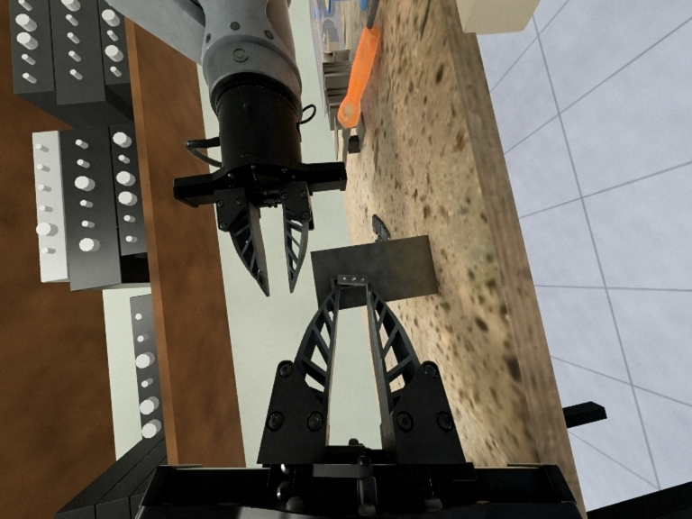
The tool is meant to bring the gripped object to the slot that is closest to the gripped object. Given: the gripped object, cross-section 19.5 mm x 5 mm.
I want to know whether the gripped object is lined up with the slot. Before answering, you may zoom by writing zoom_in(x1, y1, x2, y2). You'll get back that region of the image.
zoom_in(300, 240, 400, 340)
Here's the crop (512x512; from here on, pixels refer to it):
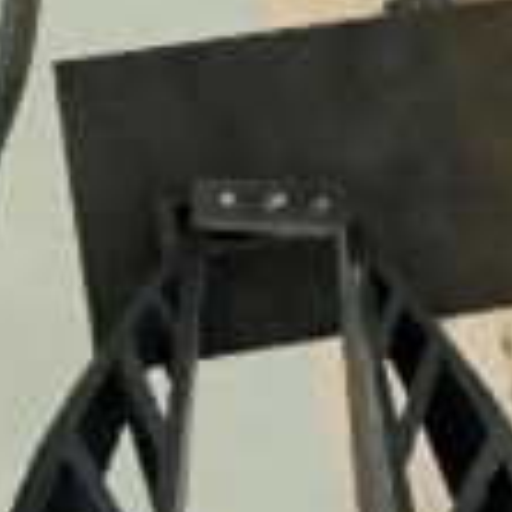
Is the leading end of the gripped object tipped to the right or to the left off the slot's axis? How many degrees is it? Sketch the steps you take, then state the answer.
Leading end at (265, 215)
30 mm back along its center line: (274, 198)
If it were straight, that would be at (290, 220)
The difference has a component of 15.7 px to the left
At about 8.4 px/mm, that's 15.7 / 8.4 = 1.9 mm
Its rear end leans asin(1.9 / 30) = 4° that way, so its leading end points to the right
So: 4° right
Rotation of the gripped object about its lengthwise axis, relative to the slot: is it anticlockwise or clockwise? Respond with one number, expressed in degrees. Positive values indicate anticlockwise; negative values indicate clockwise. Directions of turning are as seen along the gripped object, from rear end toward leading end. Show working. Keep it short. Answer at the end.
Across its leading end, its midline runs from (198, 211) to (331, 218)
Matched to the slot, that would run from (199, 225) to (330, 204)
So it's rolled about 12° clockwise
So: -12
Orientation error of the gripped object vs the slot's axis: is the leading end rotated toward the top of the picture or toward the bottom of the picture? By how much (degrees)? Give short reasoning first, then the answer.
Leading end at (265, 215)
30 mm back along its center line: (274, 198)
If it were straight, that would be at (290, 220)
The difference has a component of 22.3 px toward the top of the picture
At about 8.49 px/mm, that's 22.3 / 8.49 = 2.6 mm
Its rear end leans asin(2.6 / 30) = 5° that way, so its leading end points toward the bottom of the picture
So: 5° down
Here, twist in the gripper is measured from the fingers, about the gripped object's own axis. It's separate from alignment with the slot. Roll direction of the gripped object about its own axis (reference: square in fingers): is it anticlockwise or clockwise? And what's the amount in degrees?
2° clockwise
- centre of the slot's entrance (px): (248, 217)
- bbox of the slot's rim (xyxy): [173, 182, 321, 253]
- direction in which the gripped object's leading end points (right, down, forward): [-0.01, 0.17, 0.99]
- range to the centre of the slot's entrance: 16.6 cm
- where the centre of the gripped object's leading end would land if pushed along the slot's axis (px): (259, 213)
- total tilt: 6°
